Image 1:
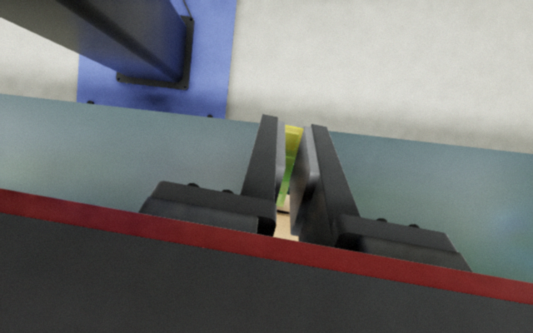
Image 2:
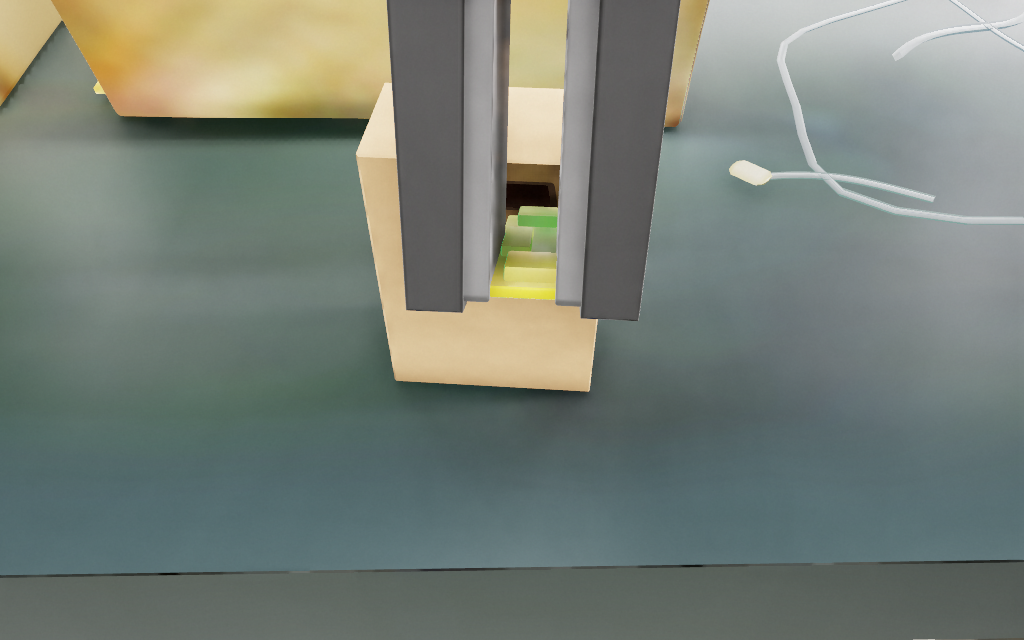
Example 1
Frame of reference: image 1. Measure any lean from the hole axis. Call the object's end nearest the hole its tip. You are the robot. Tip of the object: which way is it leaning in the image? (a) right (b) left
b

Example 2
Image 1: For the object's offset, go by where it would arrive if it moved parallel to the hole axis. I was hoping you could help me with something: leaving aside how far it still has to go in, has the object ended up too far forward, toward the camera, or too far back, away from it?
back

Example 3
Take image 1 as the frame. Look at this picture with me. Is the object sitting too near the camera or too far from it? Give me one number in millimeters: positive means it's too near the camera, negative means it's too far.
-2.4 mm

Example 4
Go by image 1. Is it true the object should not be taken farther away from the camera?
Yes

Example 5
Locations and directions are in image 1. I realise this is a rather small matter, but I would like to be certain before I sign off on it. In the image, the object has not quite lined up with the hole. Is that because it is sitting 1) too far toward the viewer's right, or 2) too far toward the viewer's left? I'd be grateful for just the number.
2

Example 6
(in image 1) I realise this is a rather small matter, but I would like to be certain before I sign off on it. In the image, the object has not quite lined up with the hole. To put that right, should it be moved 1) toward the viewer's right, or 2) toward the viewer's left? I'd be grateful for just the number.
1

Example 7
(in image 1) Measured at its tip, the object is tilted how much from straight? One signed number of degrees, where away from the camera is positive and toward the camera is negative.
+25°

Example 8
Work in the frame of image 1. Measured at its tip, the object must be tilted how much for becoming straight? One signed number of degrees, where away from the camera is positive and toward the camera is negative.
-25°

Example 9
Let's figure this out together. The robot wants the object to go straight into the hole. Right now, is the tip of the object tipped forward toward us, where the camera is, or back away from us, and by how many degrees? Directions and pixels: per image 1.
Back away from us, 25 degrees.
